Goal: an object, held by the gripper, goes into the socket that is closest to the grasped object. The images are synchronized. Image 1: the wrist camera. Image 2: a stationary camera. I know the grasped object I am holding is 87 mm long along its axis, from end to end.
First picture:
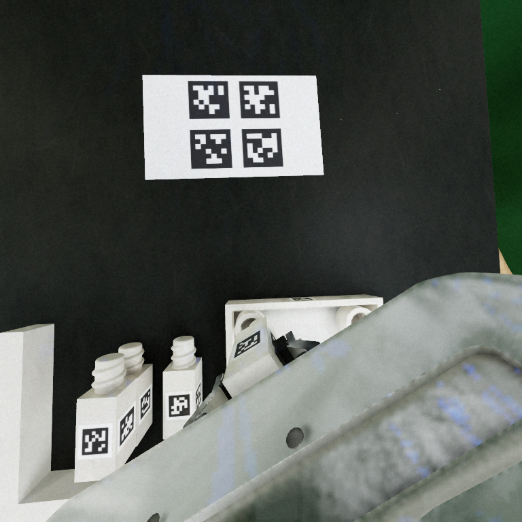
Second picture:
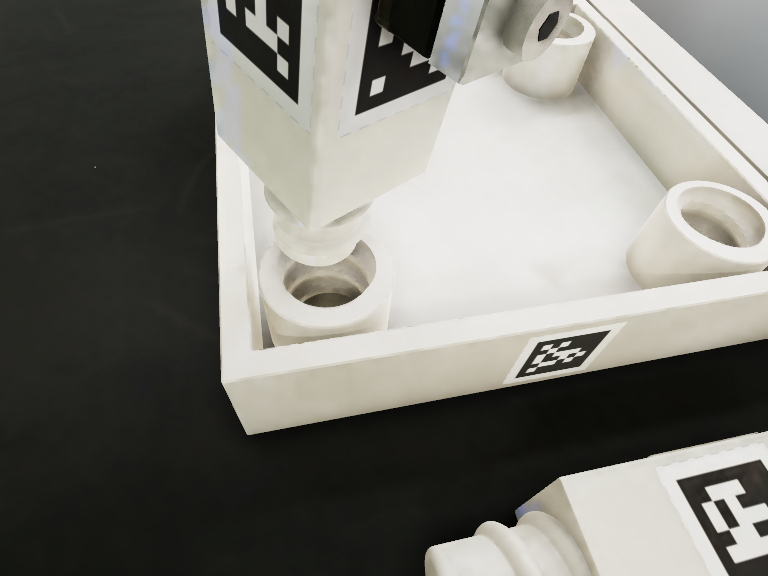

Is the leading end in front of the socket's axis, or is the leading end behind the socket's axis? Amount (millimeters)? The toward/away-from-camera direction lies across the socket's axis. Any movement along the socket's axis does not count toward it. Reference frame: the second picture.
behind, 7.6 mm
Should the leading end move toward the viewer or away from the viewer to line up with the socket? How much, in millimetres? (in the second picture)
toward, 7.6 mm
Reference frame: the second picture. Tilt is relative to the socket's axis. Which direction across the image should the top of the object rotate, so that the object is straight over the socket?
Left
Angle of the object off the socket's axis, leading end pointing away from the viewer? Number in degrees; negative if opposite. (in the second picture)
+3
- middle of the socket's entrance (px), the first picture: (252, 329)
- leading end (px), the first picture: (260, 328)
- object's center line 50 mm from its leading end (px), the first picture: (260, 354)
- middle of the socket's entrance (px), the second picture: (327, 266)
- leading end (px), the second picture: (316, 235)
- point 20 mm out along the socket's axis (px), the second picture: (324, 205)
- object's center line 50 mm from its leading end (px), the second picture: (336, 34)
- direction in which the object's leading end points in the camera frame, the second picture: [-0.18, 0.55, 0.82]
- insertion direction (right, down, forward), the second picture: [-0.07, 0.59, 0.80]
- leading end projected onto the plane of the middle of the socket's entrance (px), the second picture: (316, 242)
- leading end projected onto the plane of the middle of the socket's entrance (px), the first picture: (260, 327)
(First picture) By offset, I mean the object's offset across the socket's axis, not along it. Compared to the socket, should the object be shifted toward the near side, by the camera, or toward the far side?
Toward the far side, 0.8 mm.
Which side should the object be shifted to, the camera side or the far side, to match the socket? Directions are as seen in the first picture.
The far side, 0.8 mm.
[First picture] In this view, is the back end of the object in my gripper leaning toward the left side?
Yes
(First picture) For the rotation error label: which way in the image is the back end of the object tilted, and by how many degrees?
Left, 4°
